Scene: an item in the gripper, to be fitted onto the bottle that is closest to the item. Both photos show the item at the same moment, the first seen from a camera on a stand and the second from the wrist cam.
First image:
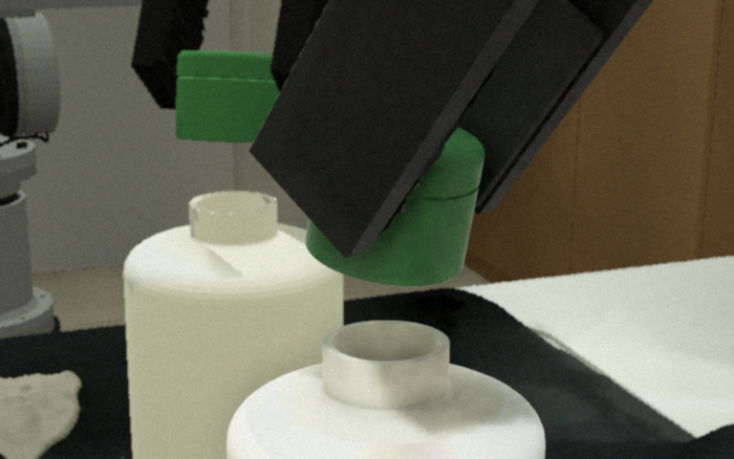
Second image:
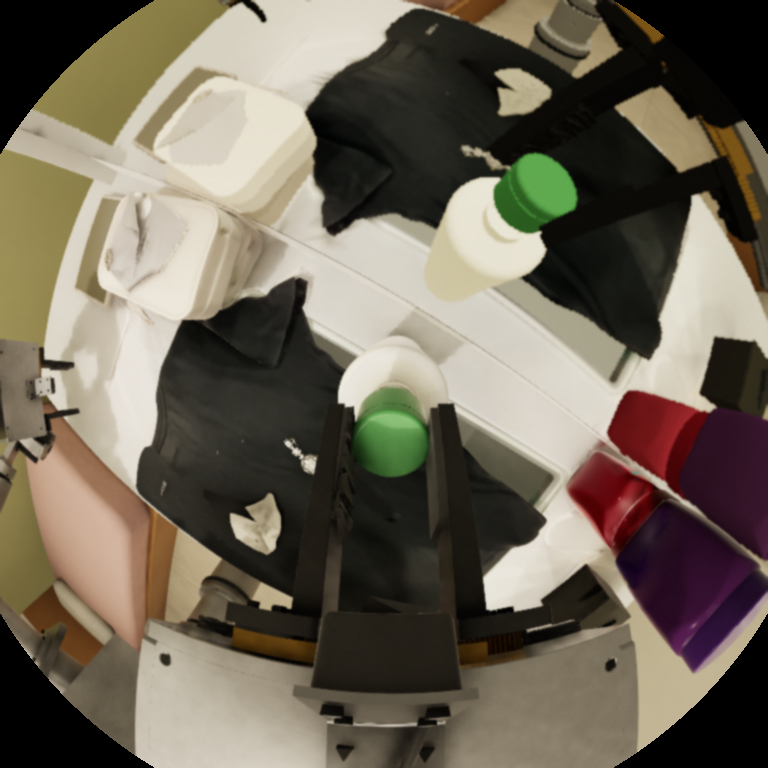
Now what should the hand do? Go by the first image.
Tilt the item's back end 8.4 degrees to the left and 5.7 degrees away from the viewer, pivoting on its leading end. Then push it straight on.

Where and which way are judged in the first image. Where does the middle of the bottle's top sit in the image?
(385, 340)

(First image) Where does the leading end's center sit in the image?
(384, 253)

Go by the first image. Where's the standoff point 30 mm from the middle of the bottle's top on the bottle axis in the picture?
(386, 198)

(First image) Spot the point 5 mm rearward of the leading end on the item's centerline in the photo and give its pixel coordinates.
(388, 230)

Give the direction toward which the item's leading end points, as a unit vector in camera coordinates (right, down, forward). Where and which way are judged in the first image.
[-0.15, 0.92, 0.36]

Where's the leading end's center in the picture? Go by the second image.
(391, 418)

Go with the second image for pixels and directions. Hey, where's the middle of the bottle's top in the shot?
(393, 408)

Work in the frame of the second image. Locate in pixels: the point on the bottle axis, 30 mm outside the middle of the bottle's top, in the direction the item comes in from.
(392, 426)

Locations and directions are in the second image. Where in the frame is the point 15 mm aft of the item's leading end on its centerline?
(391, 434)

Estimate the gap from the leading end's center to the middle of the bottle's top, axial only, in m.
0.0188 m

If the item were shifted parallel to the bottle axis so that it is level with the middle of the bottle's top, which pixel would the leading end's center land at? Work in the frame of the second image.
(392, 408)

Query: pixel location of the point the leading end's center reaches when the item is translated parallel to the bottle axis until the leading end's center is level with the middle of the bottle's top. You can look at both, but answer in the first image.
(383, 341)
